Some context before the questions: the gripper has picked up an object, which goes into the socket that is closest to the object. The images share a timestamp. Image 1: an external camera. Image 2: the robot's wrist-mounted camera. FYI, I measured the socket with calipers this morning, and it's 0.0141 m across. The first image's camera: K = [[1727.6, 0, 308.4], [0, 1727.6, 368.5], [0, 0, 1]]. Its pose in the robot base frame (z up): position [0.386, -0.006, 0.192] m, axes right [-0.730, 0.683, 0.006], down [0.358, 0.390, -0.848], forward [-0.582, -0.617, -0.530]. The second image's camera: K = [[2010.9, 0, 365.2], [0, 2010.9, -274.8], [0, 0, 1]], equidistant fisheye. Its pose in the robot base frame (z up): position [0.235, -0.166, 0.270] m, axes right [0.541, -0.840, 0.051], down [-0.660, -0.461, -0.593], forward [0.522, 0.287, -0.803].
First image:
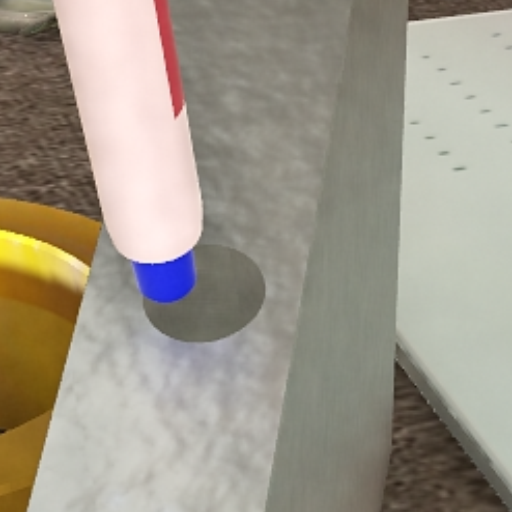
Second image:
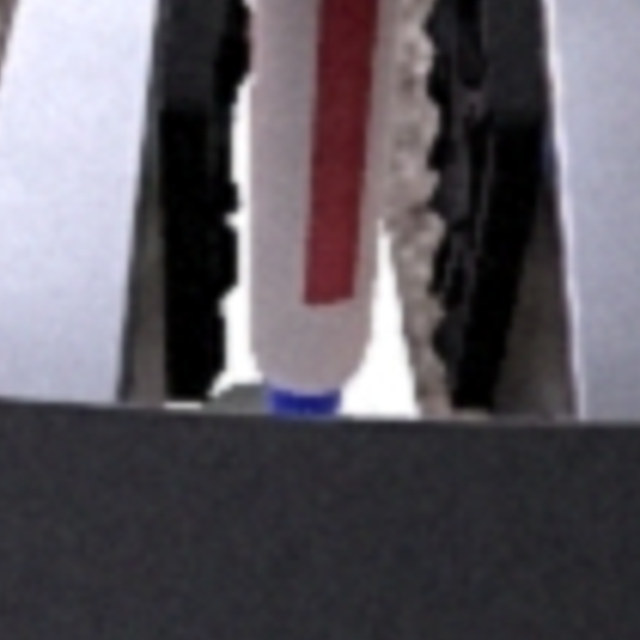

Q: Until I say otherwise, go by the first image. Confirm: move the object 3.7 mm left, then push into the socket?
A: Not yet. That move goes the wrong way. Swing the object's tail end 5° to the near side, pivoting on its leading end. Move the object 3.7 mm right. Then guide it straight in.
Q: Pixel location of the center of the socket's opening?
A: (203, 292)
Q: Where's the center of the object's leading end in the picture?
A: (167, 284)
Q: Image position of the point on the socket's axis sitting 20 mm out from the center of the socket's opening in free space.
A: (177, 174)
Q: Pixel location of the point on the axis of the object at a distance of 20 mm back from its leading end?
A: (141, 151)
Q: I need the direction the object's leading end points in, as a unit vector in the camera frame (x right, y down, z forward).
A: [0.08, 0.65, 0.76]
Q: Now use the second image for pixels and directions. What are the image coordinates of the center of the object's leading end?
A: (304, 406)
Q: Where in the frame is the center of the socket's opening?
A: (265, 438)
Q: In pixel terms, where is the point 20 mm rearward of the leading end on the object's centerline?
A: (312, 265)
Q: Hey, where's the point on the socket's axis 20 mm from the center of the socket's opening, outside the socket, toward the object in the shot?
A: (267, 285)
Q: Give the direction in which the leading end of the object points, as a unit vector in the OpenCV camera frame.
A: [-0.05, 0.81, 0.58]
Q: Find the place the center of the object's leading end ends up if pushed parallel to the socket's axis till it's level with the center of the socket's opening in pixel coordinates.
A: (304, 426)
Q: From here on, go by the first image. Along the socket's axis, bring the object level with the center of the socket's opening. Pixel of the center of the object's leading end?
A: (171, 299)
